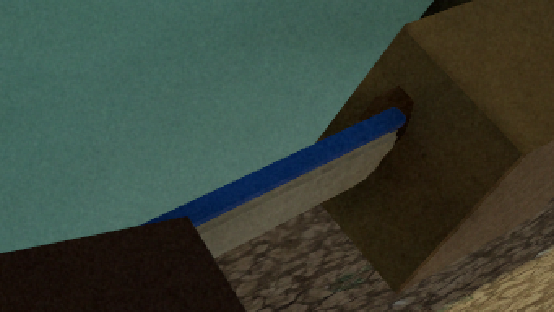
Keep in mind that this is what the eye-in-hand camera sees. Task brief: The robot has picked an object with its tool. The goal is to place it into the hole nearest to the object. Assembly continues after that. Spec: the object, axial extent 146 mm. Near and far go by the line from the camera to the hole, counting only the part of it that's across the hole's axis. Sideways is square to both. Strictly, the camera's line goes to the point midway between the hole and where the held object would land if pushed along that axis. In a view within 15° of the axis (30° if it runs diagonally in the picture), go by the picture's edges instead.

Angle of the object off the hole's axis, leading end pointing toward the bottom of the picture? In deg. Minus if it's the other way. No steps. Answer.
-1
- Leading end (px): (382,140)
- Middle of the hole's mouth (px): (379,128)
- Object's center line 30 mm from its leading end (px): (233,213)
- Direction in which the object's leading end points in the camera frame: [0.72, -0.21, 0.66]
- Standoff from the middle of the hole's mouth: 1 mm
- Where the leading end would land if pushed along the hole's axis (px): (385,139)
